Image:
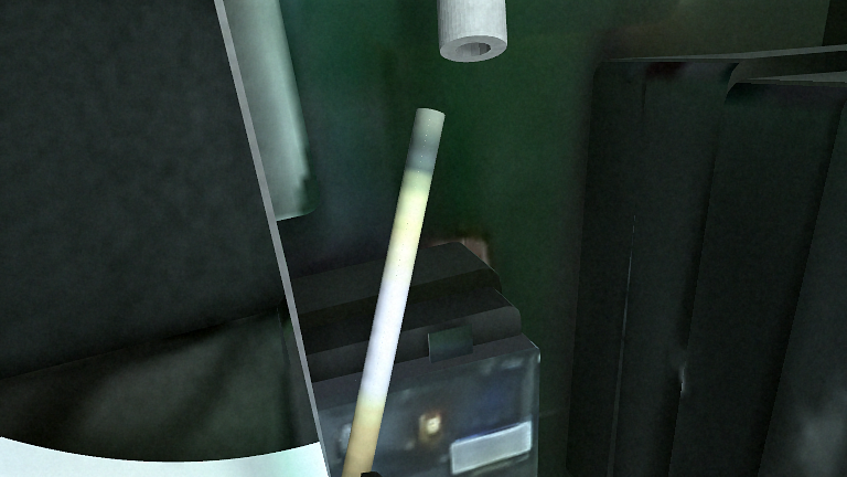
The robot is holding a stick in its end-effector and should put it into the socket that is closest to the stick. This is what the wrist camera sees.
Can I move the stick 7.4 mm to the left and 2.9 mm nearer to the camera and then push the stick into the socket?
No. That move goes the wrong way. Tilt the stick's rear end 15° to the right and 2° nearer to the camera, pivoting on its leading end. Move the stick 7.4 mm to the right and 2.9 mm nearer to the camera. Then push it straight in.

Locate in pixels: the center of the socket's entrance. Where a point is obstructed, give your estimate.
(473,49)

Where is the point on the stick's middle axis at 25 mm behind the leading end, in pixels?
(400,259)

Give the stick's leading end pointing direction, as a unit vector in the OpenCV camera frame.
[0.20, -0.98, -0.03]

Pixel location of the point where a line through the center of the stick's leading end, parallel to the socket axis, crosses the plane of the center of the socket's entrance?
(428,59)

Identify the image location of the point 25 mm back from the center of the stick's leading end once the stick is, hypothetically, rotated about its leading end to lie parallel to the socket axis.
(438,262)
